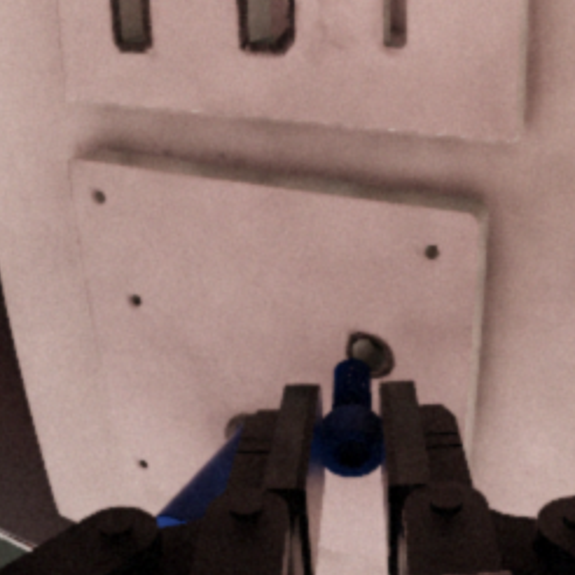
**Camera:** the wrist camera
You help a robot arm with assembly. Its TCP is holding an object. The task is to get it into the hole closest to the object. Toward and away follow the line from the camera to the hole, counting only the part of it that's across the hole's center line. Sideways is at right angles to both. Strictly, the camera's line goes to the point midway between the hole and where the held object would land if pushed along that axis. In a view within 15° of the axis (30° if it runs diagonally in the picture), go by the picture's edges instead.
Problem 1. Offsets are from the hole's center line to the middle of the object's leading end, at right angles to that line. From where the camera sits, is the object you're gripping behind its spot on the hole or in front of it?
In front

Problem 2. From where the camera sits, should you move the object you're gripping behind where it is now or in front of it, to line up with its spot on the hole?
Behind
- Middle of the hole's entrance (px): (368, 355)
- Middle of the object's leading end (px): (352, 372)
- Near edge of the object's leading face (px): (361, 358)
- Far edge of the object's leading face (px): (343, 385)
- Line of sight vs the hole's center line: 38.4 degrees
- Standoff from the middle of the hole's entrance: 11.6 mm
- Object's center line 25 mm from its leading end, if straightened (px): (301, 436)
